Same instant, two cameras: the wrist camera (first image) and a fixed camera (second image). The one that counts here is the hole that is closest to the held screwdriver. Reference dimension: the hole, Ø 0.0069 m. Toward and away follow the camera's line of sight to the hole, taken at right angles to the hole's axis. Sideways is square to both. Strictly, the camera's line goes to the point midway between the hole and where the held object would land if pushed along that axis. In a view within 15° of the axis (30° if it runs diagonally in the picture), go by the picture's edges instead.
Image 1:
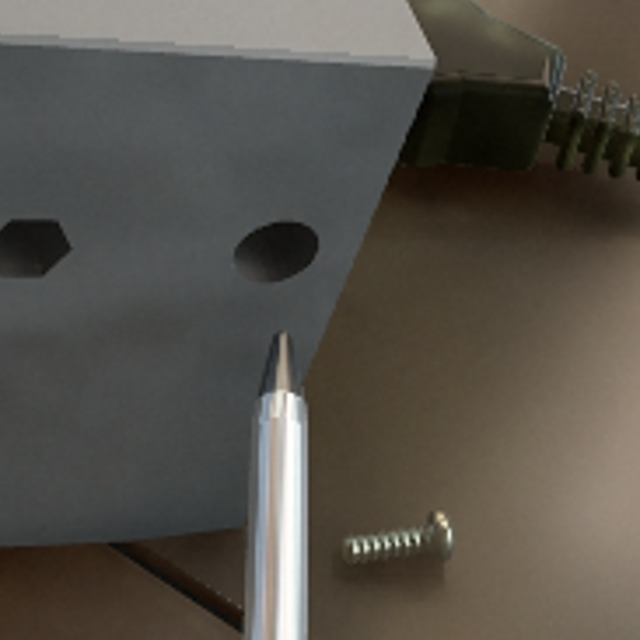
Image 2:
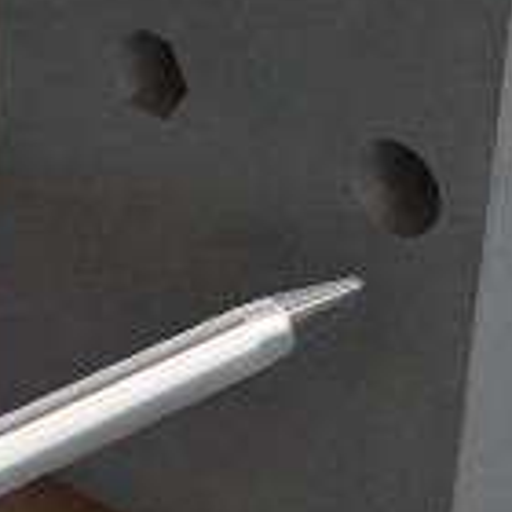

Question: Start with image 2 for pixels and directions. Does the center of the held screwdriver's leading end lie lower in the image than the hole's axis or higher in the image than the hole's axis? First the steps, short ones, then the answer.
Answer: Leading end at [360, 285], hole at [395, 188]
Gap along the axis ≈ 4.2 mm
Pushed straight in, it lands at [399, 256]
Its miss has a component of 57.9 px down in the image
Scale that way ≈ 15.73 px/mm
Offset = 57.9 / 15.73 = 3.7 mm
Final answer: Lower

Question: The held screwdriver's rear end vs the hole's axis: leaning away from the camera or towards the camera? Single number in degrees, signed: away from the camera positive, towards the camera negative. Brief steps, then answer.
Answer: If it were straight, the held screwdriver would be seen about 46° from end-on
It's seen about 59° from end-on
Its rear end leans 59 - 46 = 13° away from the camera, so its leading end points towards the camera
Final answer: 13

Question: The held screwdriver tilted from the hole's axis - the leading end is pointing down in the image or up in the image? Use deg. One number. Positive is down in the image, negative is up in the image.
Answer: 9

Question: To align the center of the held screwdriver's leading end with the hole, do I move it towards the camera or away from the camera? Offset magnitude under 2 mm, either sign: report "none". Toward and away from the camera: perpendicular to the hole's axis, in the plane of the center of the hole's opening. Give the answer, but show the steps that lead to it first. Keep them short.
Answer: Image 2: leading end at [360, 285], hole at [395, 188]
Image 1: leading end at [281, 336], hole at [276, 252]
Let g be the gap along the axis, d the offset away from image 2's camera, and s the offset downward in image 2
s ≈ 3.7 mm
In image 2 it looks 5.4 mm out along the axis: 0.71 g + 0.7 d - 0.01 s = 5.4
In image 1 it looks -1.7 mm across the axis (right is positive): -0.92 d + 0.4 s = -1.7
Solving: g = 4.2 mm, d = 3.5 mm
Final answer: Towards
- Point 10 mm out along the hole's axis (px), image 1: [309, 350]
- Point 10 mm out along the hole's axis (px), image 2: [301, 255]
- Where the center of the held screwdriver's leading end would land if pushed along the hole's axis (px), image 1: [268, 296]
